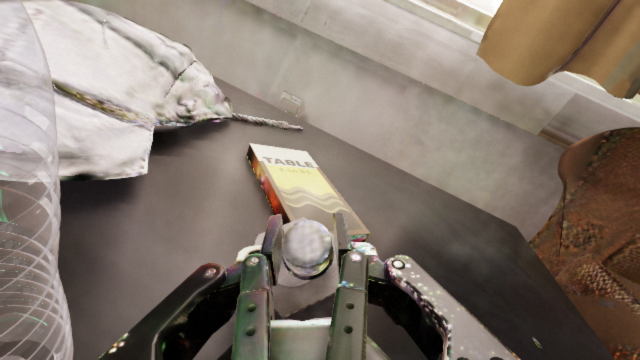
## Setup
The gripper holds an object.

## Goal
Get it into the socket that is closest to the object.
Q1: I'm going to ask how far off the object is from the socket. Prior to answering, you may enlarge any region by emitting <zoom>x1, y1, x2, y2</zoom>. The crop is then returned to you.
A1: <zoom>210, 180, 370, 340</zoom>
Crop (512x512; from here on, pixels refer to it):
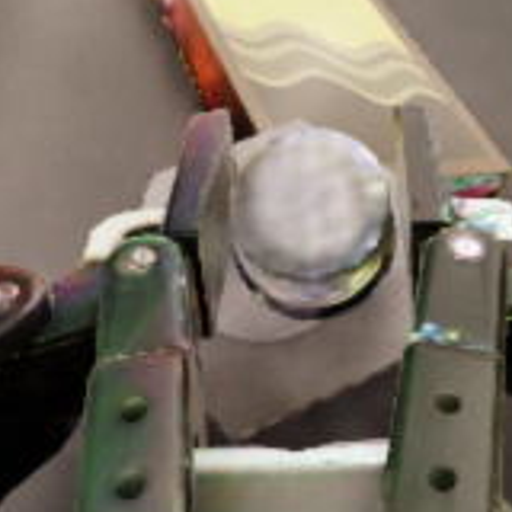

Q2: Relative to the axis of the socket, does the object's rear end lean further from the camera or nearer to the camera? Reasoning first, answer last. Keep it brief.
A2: If it were straight, the object would be seen about 30° from end-on
It's seen about 22° from end-on
Its rear end leans 30 - 22 = 8° nearer to the camera, so its leading end points further from the camera
Final answer: Nearer

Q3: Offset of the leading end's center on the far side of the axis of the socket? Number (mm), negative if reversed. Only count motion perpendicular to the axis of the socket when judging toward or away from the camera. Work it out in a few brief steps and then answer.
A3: Leading end at (314, 238), socket at (270, 256)
Gap along the axis ≈ 9.1 mm
Pushed straight in, it lands at (318, 261)
Its miss has a component of 17.0 px nearer to the camera
Scale that way ≈ 4.42 px/mm
Offset = 17.0 / 4.42 = 3.8 mm
Final answer: -3.8
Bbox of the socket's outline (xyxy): [185, 183, 355, 341]
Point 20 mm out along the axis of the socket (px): (256, 204)
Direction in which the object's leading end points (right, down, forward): [0.03, 0.61, 0.79]
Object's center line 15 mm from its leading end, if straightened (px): (306, 196)
